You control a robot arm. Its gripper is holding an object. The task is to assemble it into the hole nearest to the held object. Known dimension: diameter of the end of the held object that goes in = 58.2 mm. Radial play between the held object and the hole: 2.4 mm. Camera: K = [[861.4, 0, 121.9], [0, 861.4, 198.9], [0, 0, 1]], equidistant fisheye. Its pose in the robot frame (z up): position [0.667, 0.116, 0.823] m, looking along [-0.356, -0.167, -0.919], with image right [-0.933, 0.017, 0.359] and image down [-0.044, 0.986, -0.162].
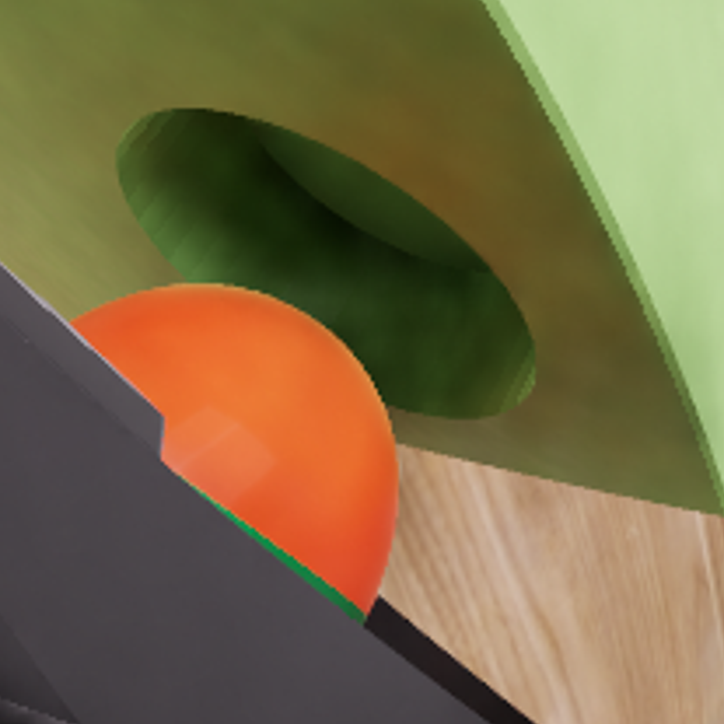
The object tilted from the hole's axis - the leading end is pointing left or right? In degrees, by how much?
right, 2°

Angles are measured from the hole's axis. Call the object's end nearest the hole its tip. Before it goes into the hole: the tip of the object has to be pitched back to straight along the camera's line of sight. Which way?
Away from the lens

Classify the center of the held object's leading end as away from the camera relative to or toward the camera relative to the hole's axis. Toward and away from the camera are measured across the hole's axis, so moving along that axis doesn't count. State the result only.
away

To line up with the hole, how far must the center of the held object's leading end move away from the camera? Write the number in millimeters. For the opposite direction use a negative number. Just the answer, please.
-11.4

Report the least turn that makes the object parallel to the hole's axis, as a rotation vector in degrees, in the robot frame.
[4, -3, 0]

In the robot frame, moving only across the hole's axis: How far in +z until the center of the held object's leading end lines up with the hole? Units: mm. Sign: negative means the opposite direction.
+9.0

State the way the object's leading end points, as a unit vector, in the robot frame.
[-0.63, -0.77, 0.09]

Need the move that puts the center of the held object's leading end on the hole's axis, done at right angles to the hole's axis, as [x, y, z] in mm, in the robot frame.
[5.8, -4.7, 9.0]
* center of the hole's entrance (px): (312, 283)
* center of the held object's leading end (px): (308, 327)
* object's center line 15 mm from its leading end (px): (248, 412)
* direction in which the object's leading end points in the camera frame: [0.61, -0.74, 0.27]
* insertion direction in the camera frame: [0.58, -0.73, 0.35]
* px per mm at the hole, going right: 7.6
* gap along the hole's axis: 1.0 mm
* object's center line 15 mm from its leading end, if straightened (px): (252, 413)
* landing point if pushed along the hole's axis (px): (312, 321)
